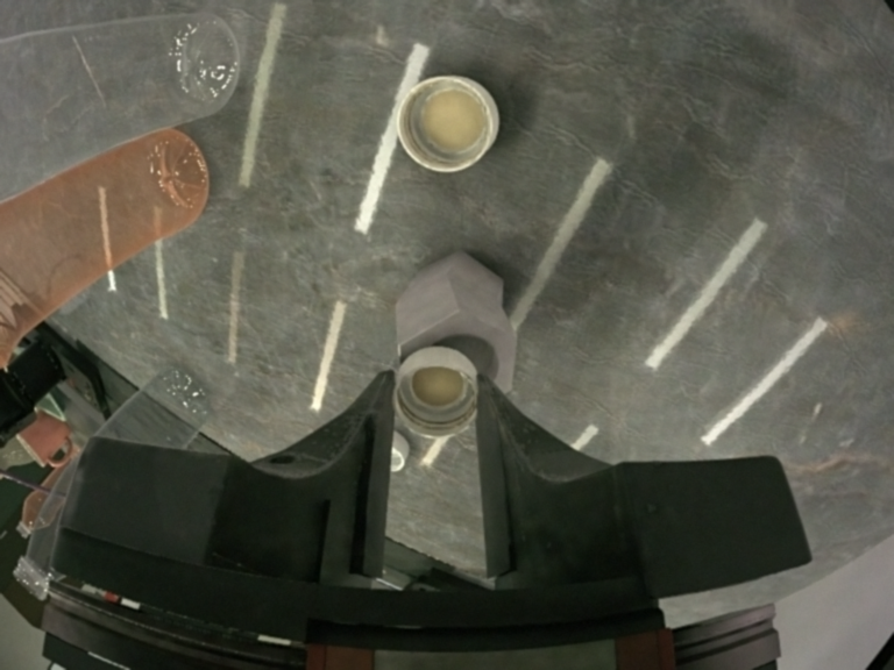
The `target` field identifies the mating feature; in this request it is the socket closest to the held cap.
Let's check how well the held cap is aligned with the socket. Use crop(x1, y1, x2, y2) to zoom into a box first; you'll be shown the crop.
crop(340, 300, 530, 490)
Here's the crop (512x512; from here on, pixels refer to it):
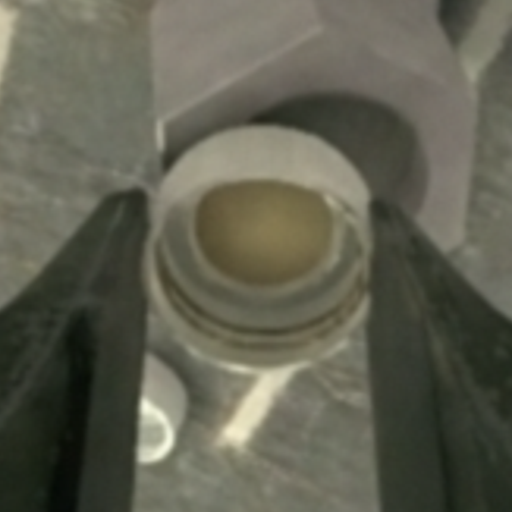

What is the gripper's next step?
Swing the held cap's back end 6.5° right and 8.1° away from the camera, pivoting on its leading end. Move the held cap 9 mm right. Then push it straight in.
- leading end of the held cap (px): [264, 221]
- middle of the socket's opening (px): [320, 187]
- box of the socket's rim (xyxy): [209, 91, 429, 274]
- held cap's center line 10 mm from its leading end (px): [262, 260]
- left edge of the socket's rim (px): [212, 213]
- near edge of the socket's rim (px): [300, 94]
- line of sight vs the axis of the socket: 36.1°
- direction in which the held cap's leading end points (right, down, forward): [0.00, -0.40, 0.92]
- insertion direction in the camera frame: [-0.14, -0.50, 0.85]
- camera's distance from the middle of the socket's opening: 16.2 cm
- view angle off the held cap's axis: 29.9°
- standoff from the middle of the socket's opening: 4 mm
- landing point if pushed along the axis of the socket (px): [260, 201]
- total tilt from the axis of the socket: 10.4°
